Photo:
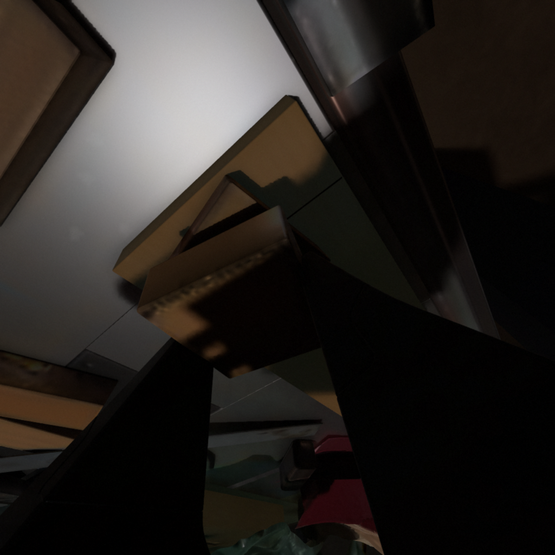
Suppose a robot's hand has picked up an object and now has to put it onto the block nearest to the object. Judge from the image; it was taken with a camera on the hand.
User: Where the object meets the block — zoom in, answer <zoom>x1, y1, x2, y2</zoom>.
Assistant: <zoom>150, 80, 420, 350</zoom>
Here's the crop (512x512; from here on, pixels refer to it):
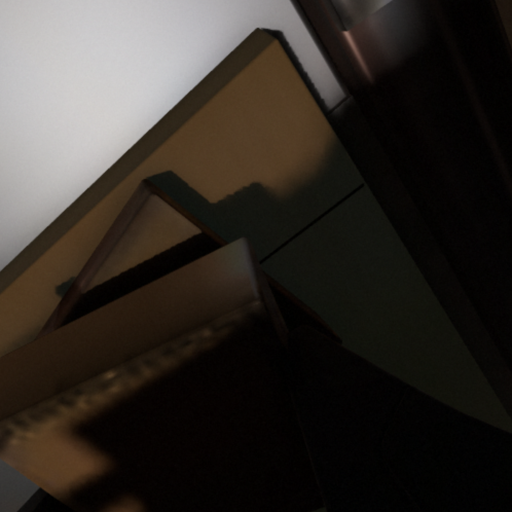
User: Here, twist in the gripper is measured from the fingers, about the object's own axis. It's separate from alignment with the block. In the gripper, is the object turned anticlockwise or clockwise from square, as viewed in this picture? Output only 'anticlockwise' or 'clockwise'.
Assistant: clockwise
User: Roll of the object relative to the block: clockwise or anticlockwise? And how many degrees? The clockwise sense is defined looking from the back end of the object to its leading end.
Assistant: Clockwise, 26 deg
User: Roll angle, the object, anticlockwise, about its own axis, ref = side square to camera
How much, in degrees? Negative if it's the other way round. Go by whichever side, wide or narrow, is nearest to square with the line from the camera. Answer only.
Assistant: 27
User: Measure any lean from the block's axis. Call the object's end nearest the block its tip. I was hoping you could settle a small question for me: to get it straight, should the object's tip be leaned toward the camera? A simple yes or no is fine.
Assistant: No
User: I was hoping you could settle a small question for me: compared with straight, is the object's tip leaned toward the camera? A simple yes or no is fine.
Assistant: Yes
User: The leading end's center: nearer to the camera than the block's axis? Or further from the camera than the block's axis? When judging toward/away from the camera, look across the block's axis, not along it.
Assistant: Further
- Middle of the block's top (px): (185, 359)
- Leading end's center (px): (185, 392)
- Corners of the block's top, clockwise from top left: (152, 191), (345, 342), (206, 469), (22, 377)
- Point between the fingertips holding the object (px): (198, 402)
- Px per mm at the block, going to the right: 4.9
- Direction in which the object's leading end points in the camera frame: [-0.11, -0.61, 0.78]
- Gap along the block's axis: 9 mm
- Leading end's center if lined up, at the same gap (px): (185, 387)
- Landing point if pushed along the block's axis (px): (186, 365)
